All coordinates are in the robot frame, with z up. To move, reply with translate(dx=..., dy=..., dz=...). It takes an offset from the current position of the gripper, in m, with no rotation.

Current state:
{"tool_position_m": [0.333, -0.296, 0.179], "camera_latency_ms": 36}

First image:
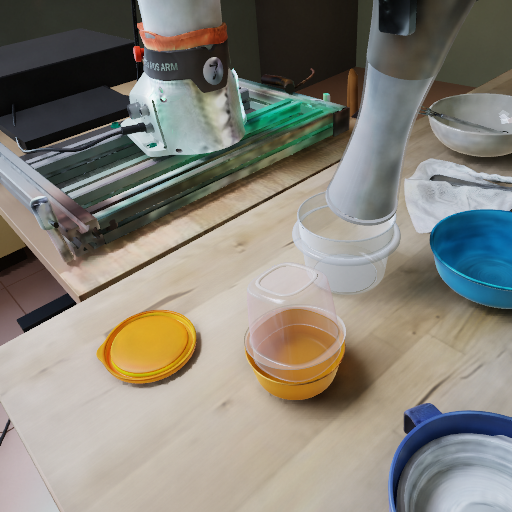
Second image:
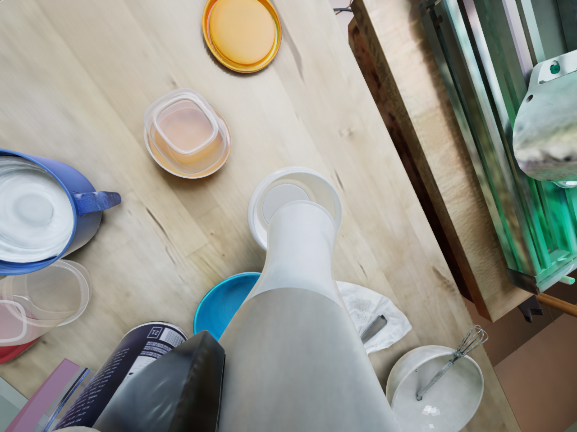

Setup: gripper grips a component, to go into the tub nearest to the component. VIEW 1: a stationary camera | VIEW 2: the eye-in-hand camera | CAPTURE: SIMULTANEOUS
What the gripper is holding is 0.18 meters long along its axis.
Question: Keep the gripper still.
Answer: translate(dx=0.000, dy=0.000, dz=0.000)
